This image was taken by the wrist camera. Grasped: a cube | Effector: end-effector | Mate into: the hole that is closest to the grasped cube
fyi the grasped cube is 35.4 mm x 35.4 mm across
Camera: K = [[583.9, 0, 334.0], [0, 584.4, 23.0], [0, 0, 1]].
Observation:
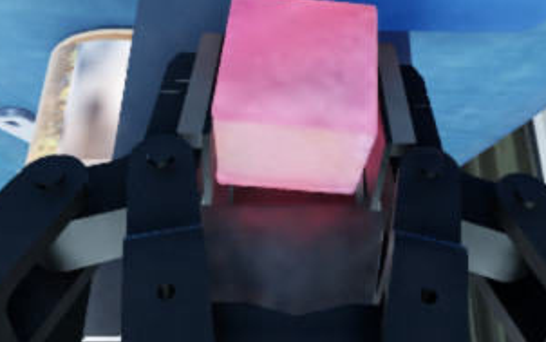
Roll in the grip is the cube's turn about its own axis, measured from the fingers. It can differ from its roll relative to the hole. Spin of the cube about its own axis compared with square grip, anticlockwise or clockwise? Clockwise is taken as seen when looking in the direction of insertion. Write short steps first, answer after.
Across its leading end, its midline runs from [226, 121] to [355, 133]
Square in the fingers, that would run from [226, 124] to [355, 130]
So it's rolled about 3° clockwise
So: clockwise
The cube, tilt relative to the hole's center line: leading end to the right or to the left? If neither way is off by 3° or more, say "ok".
ok
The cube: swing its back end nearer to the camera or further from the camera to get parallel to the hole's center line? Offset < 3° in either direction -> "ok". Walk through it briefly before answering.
Leading end at [291, 127]
30 mm back along its center line: [299, 69]
If it were straight, that would be at [295, 85]
The difference has a component of 17.0 px further from the camera
At about 3.98 px/mm, that's 17.0 / 3.98 = 4.3 mm
Its back end leans asin(4.3 / 30) = 8° that way, so its leading end points nearer to the camera
So: nearer
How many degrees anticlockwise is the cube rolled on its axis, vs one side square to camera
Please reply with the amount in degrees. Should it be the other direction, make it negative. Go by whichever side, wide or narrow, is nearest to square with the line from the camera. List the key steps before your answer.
Across its leading end, its midline runs from [226, 121] to [355, 133]
Square to the camera, that would run from [227, 119] to [355, 135]
So it's rolled about 2° anticlockwise
So: 2
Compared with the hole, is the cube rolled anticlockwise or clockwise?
clockwise
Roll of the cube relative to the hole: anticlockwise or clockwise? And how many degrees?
clockwise, 4°
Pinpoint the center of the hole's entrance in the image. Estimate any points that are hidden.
[297, 138]
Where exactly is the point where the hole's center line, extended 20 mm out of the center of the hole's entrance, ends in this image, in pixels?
[301, 114]
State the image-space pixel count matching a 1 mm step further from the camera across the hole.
3.4
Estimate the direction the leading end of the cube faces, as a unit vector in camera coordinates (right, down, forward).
[-0.12, 0.59, 0.80]
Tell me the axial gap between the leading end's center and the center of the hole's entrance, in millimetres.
8.5 mm
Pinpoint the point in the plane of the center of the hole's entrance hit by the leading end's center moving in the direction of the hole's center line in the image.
[290, 137]
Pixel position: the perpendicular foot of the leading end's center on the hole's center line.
[299, 129]
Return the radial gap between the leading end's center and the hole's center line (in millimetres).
2.2 mm
